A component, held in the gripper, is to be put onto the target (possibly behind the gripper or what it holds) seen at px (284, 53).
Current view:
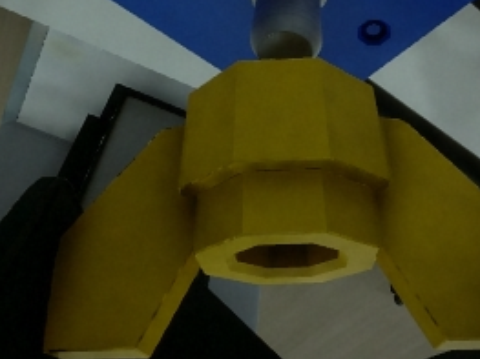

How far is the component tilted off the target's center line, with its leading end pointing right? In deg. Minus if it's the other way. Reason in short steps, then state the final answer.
Leading end at [281, 106]
30 mm back along its center line: [288, 284]
If it were straight, that would be at [271, 264]
The difference has a component of 18.4 px right
At about 6.77 px/mm, that's 18.4 / 6.77 = 2.7 mm
Its back end leans asin(2.7 / 30) = 5° that way, so its leading end points left
=> -5
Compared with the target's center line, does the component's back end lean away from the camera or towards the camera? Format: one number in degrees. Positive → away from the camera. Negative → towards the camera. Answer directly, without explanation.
14
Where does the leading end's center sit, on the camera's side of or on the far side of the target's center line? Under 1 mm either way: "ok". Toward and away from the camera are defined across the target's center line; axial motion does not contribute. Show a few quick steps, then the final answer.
Leading end at [281, 106], target at [284, 53]
Gap along the axis ≈ 12.4 mm
Pushed straight on, it lands at [284, 63]
Its miss has a component of 10.2 px away from the camera
Scale that way ≈ 3.51 px/mm
Offset = 10.2 / 3.51 = 2.9 mm
=> far side
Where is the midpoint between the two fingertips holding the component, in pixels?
[285, 197]
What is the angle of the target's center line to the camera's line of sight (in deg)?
41 degrees
